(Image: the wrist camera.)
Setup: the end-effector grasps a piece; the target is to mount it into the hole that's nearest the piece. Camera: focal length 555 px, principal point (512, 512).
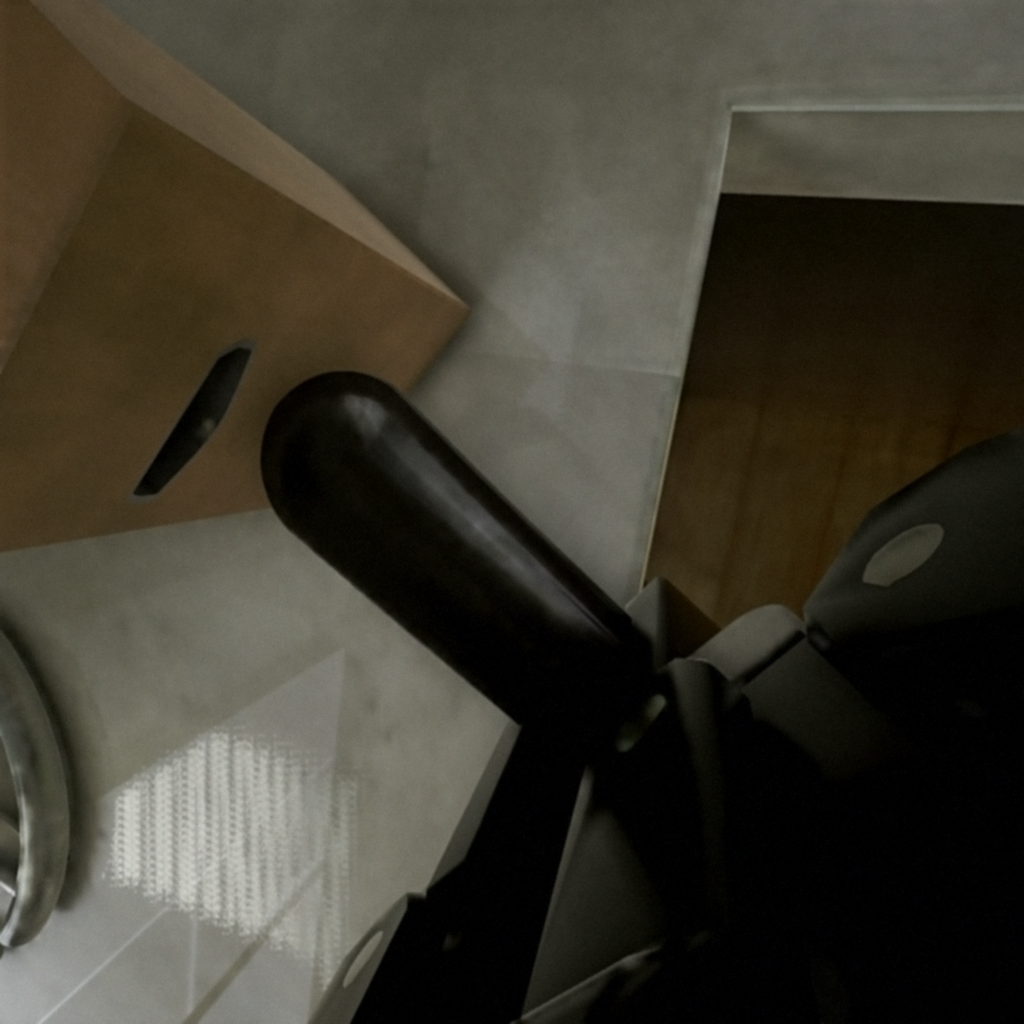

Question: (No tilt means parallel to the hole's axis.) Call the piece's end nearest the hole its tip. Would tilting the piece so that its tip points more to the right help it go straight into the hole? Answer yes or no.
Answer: yes
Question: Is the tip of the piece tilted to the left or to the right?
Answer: The tip is tilted to the left.
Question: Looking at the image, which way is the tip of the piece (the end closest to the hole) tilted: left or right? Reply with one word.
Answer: left
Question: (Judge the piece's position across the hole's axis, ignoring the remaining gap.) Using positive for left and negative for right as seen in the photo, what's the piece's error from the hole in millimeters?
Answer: -9.2 mm
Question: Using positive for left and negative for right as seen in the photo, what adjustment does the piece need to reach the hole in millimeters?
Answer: +9.2 mm
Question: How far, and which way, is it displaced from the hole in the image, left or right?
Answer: 9.2 mm right
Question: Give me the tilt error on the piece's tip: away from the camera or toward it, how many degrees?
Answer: Toward the camera, 6.2°
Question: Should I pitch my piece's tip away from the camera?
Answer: Yes.
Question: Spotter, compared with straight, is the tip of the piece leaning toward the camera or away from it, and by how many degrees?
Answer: Toward the camera, 6.2°
